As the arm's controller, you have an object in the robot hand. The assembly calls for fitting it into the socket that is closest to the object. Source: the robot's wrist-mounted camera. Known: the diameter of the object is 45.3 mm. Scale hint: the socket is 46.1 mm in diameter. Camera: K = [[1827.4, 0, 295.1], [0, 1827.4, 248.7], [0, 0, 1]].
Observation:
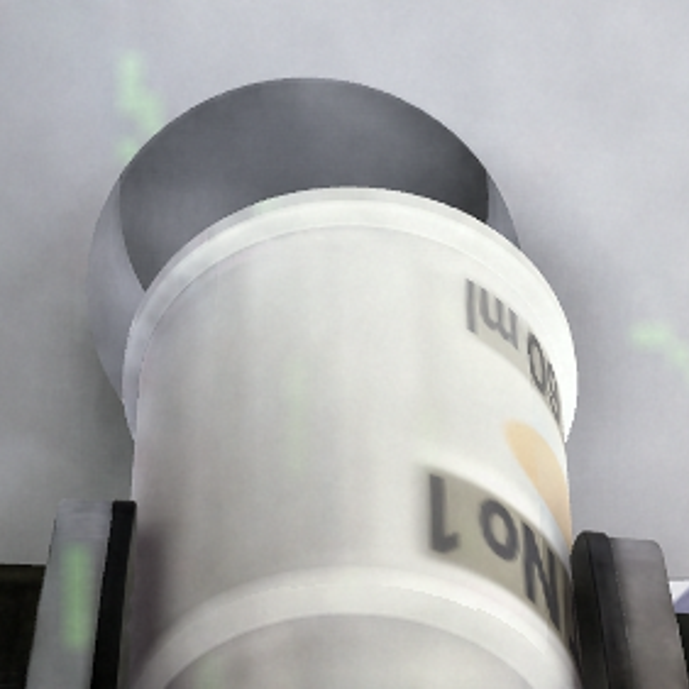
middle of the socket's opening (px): (304, 293)
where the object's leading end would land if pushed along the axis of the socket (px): (346, 345)
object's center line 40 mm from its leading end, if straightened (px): (362, 545)
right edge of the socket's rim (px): (523, 283)
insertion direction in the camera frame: [0.00, -0.27, 0.96]
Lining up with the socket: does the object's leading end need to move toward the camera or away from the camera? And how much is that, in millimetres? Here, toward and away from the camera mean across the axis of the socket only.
toward, 6.1 mm
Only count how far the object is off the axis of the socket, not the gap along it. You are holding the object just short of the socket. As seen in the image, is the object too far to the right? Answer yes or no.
Yes
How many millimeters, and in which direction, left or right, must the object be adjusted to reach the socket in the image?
4.2 mm, left
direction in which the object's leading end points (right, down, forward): [0.02, -0.53, 0.85]
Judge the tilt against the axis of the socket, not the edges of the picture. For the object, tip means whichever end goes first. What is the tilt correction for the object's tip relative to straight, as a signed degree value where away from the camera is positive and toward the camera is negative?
+16°
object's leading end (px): (349, 377)
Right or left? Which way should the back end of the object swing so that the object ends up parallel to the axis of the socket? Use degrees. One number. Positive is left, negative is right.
-2
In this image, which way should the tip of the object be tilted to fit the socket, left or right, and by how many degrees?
Left, 2 degrees
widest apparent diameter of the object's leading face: 448 px
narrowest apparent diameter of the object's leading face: 362 px
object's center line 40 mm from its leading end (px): (349, 663)
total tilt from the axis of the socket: 16°
